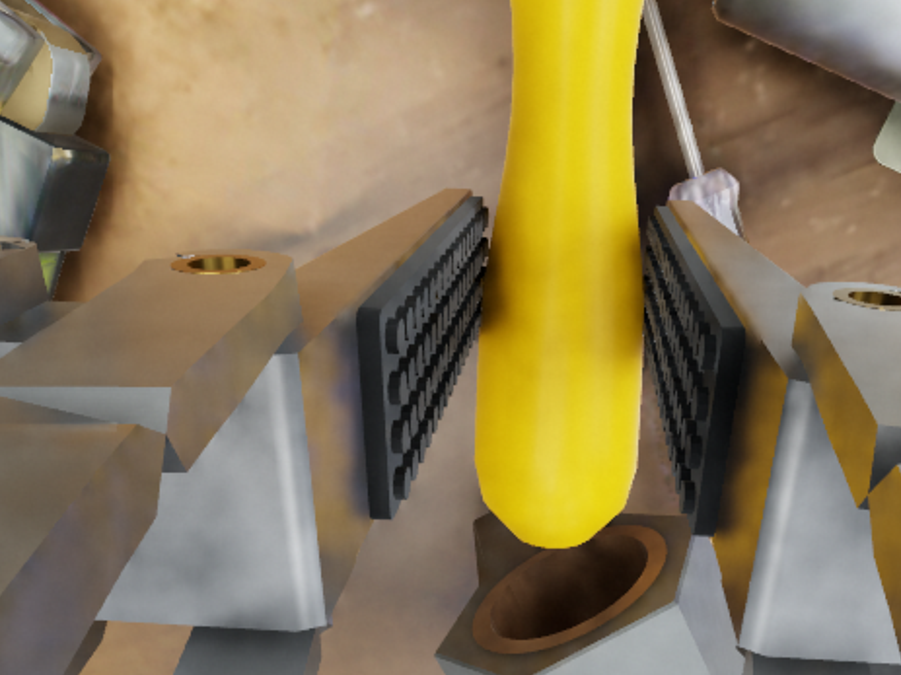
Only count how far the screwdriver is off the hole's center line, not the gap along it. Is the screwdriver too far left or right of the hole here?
right

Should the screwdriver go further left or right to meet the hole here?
left

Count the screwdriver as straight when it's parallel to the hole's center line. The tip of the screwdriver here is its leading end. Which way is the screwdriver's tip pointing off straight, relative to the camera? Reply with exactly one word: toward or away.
away

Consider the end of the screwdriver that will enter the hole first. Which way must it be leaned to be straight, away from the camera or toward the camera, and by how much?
Toward the camera, 7°

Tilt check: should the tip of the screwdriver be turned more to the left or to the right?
right

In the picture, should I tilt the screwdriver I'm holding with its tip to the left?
No
